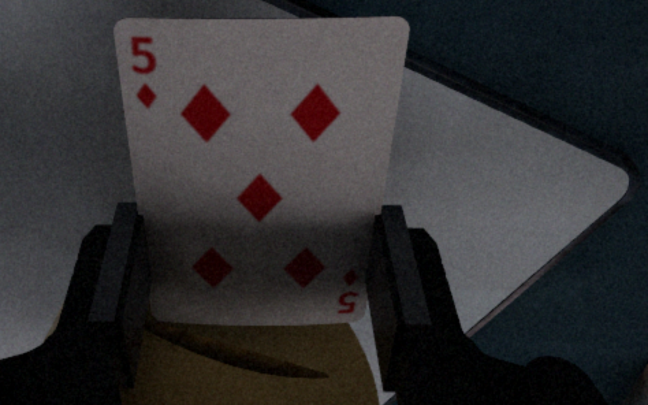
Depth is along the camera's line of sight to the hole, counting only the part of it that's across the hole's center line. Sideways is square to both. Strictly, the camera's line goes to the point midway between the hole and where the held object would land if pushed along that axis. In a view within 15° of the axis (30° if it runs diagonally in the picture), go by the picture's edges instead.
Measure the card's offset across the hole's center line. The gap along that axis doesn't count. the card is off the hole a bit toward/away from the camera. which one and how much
away, 2 mm

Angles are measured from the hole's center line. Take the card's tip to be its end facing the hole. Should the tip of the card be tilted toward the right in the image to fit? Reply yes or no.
no
